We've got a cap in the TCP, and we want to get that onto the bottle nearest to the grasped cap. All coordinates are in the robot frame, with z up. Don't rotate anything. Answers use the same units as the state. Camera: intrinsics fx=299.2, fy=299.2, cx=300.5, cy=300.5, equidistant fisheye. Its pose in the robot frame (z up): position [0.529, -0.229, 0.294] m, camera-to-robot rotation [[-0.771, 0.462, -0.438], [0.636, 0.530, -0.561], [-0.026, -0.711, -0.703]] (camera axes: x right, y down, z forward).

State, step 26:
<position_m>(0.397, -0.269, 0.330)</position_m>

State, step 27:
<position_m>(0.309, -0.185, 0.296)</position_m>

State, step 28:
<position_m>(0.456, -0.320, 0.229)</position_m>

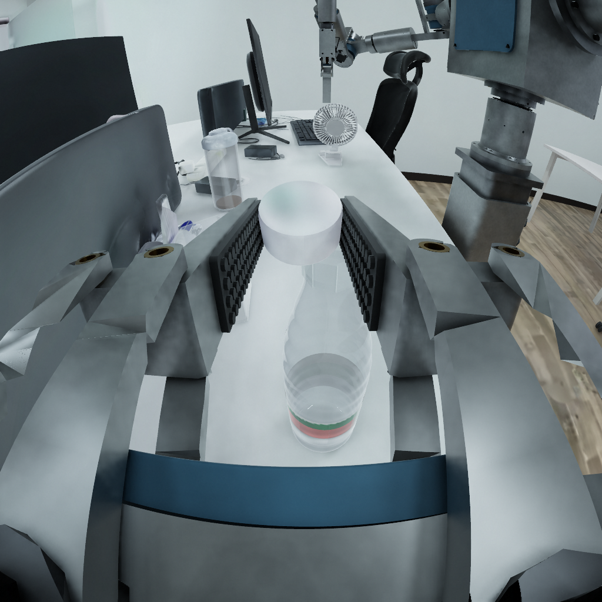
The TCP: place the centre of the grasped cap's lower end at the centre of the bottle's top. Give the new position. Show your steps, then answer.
Now at (0.456, -0.320, 0.229)
Move by (-0.011, 0.008, -0.006)
x: 0.456 - 0.011 = 0.445
y: -0.320 + 0.008 = -0.312
z: 0.229 - 0.006 = 0.223
Final answer: (0.445, -0.312, 0.223)

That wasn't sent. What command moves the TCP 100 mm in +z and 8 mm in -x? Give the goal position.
(0.448, -0.320, 0.329)
